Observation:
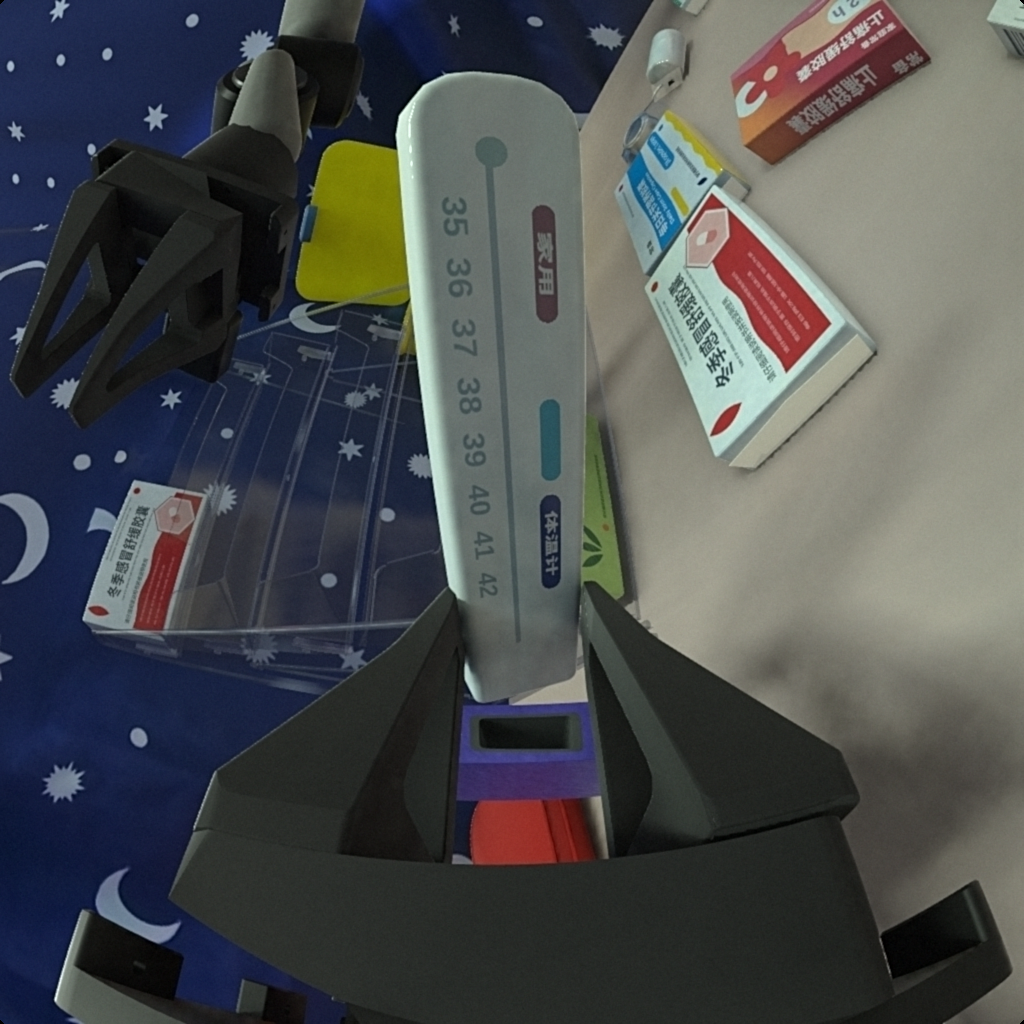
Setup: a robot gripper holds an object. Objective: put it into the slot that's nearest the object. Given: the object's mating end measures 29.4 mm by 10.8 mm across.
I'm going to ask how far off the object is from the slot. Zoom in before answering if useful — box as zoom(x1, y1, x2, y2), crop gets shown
zoom(130, 280, 710, 860)
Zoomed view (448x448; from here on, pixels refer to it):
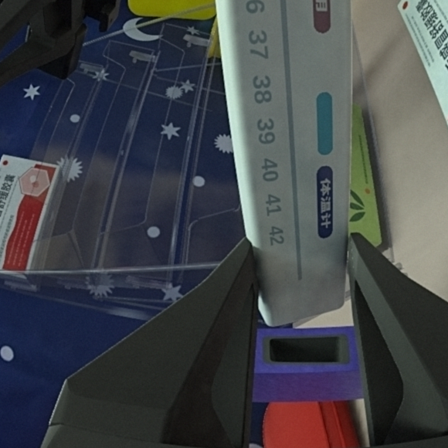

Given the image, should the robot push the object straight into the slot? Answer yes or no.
No. Tilt the object's rear end 15 degrees toward the camera, pivoting on its leading end. Roll it 21 degrees clockwise, as seen from its rear end. Move the object 0.5 cm toward the camera. Then slide it straight in.

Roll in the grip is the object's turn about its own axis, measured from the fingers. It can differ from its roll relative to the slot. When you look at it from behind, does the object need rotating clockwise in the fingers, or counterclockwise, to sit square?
clockwise

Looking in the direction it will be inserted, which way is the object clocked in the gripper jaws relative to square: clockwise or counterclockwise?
Counterclockwise

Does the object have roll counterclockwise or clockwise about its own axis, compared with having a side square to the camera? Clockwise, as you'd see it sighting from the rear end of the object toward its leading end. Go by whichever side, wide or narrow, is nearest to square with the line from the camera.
counterclockwise

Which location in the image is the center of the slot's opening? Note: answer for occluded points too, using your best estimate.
(305, 350)

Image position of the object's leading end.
(303, 311)

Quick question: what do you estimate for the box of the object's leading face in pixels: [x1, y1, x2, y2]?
[264, 292, 341, 328]

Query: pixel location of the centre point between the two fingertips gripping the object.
(303, 249)

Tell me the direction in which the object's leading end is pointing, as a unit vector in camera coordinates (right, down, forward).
[0.05, 0.87, 0.50]

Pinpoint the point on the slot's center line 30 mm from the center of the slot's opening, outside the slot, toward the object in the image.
(303, 321)

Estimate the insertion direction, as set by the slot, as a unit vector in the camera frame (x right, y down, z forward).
[0.05, 0.71, 0.70]

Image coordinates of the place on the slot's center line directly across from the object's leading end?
(303, 323)

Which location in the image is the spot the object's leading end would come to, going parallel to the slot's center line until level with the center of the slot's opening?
(305, 340)
